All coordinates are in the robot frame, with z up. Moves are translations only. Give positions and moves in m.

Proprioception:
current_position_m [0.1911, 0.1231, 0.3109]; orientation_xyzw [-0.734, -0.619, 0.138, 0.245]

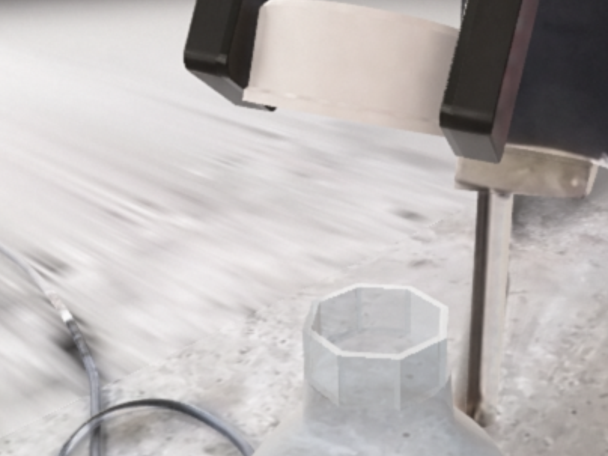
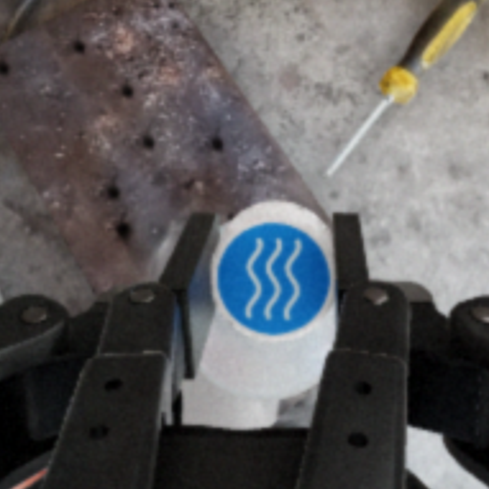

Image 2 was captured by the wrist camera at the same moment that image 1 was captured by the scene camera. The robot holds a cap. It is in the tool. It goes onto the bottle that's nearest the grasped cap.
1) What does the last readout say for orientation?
[-0.734, -0.619, 0.138, 0.245]
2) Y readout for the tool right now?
0.1231 m
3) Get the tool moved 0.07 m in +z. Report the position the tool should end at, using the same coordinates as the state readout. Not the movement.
[0.1911, 0.1231, 0.3809]
